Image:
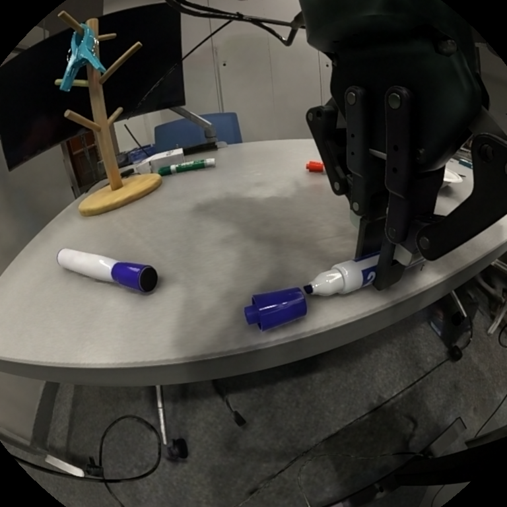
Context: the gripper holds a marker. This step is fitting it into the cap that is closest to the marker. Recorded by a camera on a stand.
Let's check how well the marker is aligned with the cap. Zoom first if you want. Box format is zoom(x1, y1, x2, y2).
zoom(260, 250, 360, 350)
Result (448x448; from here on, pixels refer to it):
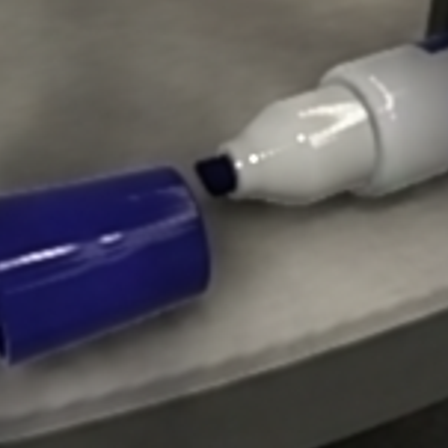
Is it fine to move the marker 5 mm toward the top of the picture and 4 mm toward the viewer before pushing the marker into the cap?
Not yet. That move goes the wrong way. Move the marker 5 mm toward the bottom of the picture and 4 mm toward the viewer. Then slide it straight in.
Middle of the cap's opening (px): [182, 230]
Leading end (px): [195, 179]
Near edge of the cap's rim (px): [202, 225]
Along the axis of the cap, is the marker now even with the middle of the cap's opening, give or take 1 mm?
No
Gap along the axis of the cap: 5 mm
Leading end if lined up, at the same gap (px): [218, 219]
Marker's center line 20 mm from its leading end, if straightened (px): [338, 136]
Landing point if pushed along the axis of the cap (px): [159, 189]
